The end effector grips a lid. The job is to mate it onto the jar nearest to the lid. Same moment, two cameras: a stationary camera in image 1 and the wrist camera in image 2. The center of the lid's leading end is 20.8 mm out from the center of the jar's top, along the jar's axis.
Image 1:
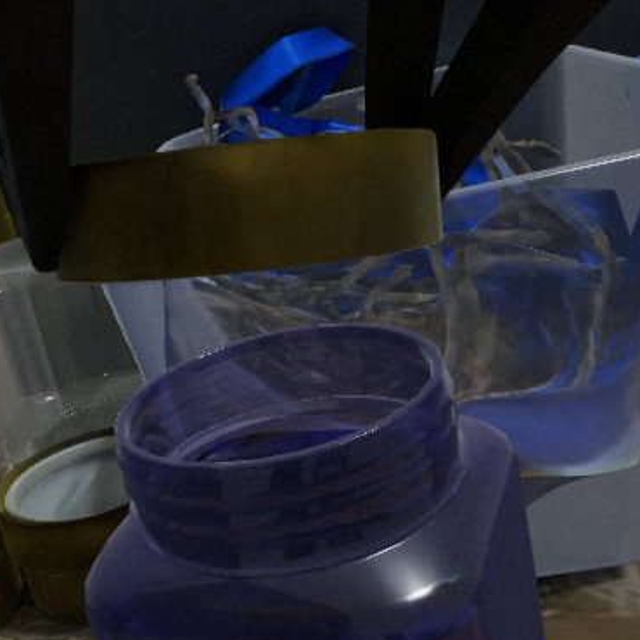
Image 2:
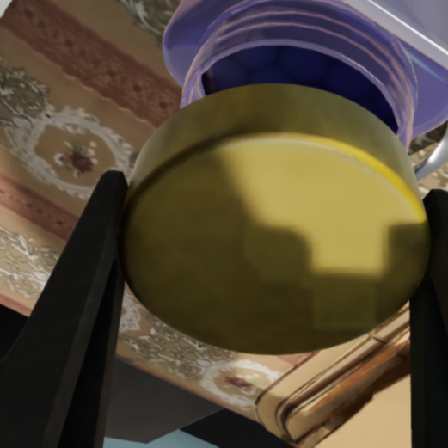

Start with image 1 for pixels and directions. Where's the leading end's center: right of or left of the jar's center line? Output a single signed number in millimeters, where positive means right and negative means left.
0.3
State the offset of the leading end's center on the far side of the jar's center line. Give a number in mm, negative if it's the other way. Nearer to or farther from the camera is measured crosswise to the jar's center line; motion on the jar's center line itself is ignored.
0.4
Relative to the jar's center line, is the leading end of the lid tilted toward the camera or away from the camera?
Toward
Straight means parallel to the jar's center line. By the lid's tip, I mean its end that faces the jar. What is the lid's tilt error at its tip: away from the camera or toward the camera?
The tip is off by 10.9° toward the camera.
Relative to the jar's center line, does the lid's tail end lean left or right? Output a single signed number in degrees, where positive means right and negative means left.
7.7
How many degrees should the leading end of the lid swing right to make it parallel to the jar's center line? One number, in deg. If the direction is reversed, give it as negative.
7.7
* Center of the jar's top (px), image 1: (273, 385)
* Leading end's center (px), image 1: (245, 258)
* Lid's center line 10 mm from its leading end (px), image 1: (239, 191)
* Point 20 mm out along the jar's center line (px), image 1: (245, 264)
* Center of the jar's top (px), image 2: (290, 135)
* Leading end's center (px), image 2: (273, 203)
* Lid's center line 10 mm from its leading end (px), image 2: (273, 239)
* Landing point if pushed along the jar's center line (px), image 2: (292, 134)
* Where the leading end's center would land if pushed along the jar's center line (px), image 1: (275, 383)
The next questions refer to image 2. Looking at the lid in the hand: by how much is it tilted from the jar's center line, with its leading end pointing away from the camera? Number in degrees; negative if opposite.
8.7
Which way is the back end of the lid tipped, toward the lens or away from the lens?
Toward the lens
